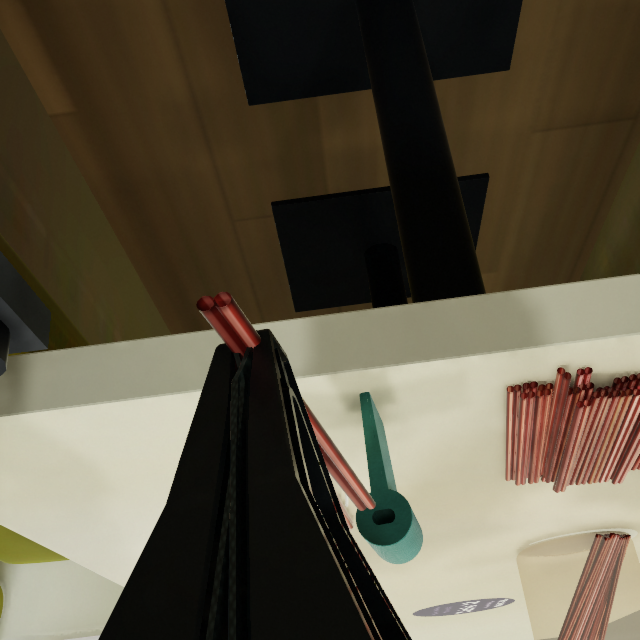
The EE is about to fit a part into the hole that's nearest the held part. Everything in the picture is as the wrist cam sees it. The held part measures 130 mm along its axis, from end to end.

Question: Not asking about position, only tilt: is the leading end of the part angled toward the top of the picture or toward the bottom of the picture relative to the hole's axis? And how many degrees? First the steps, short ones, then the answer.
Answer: Leading end at [366, 505]
50 mm back along its center line: [329, 456]
If it were straight, that would be at [333, 458]
The difference has a component of 2.7 px toward the top of the picture
At about 3.89 px/mm, that's 2.7 / 3.89 = 0.7 mm
Its rear end leans asin(0.7 / 50) = 1° that way, so its leading end points toward the bottom of the picture
Answer: down, 1°

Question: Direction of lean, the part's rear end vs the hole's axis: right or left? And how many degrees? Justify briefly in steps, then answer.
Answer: Leading end at [366, 505]
50 mm back along its center line: [329, 456]
If it were straight, that would be at [333, 458]
The difference has a component of 3.7 px left
At about 3.92 px/mm, that's 3.7 / 3.92 = 0.9 mm
Its rear end leans asin(0.9 / 50) = 1° that way, so its leading end points right
Answer: left, 1°

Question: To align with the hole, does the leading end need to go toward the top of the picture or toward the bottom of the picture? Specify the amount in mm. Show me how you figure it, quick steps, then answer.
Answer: Leading end at [366, 505], hole at [383, 516]
Gap along the axis ≈ 30.9 mm
Pushed straight in, it lands at [381, 526]
Its miss has a component of 9.8 px toward the bottom of the picture
Scale that way ≈ 2.94 px/mm
Offset = 9.8 / 2.94 = 3.3 mm
Answer: up, 3.3 mm

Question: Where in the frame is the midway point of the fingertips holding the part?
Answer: [261, 360]
